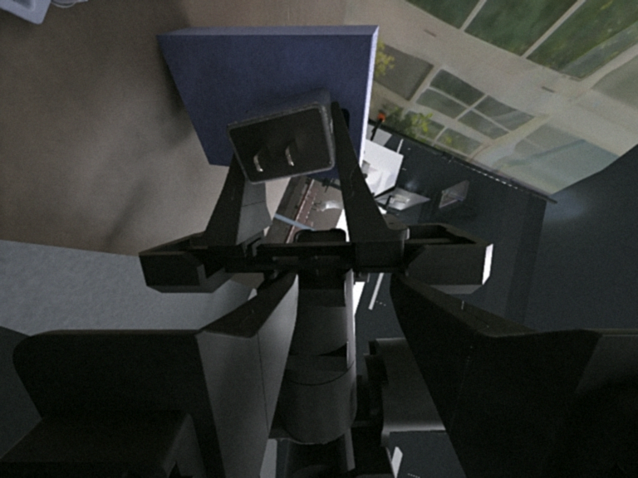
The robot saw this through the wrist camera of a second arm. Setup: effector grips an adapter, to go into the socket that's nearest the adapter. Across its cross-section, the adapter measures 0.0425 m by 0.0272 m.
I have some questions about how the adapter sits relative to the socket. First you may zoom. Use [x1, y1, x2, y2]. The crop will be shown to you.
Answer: [190, 40, 410, 260]
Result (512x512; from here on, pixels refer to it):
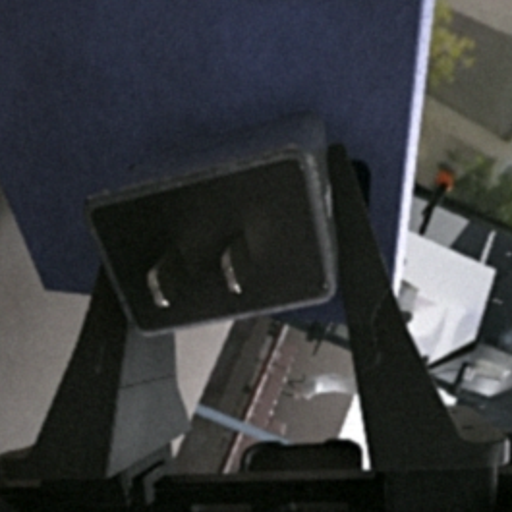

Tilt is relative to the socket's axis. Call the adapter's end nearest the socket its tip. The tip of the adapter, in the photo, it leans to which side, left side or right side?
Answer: left

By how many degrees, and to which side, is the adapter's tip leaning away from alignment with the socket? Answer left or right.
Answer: 10 degrees, left

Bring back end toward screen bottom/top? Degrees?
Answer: Toward screen bottom, 10°

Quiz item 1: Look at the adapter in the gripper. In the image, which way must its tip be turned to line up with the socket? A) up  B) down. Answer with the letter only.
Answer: A

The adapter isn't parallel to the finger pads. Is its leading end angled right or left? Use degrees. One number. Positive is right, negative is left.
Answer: -1

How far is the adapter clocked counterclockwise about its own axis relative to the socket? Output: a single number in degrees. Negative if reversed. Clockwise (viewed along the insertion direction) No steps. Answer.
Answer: 13

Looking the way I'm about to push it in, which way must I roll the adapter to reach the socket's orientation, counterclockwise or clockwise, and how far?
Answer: Clockwise, 13°.

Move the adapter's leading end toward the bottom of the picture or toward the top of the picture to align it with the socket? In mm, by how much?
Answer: 8.1 mm down

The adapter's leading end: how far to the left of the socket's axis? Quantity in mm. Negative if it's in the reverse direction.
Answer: 8.3

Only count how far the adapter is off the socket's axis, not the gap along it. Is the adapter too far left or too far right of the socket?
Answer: left

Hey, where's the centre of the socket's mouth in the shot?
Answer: (289, 211)

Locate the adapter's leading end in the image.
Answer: (250, 188)

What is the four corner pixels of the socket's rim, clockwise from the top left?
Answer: (207, 151), (371, 160), (365, 267), (221, 253)

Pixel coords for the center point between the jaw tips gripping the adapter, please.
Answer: (244, 156)

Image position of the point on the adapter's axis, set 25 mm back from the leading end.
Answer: (235, 214)

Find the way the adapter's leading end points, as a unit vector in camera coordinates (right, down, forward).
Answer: [0.07, -0.62, 0.78]

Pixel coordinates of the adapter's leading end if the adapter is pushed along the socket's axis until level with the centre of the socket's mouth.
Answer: (258, 177)
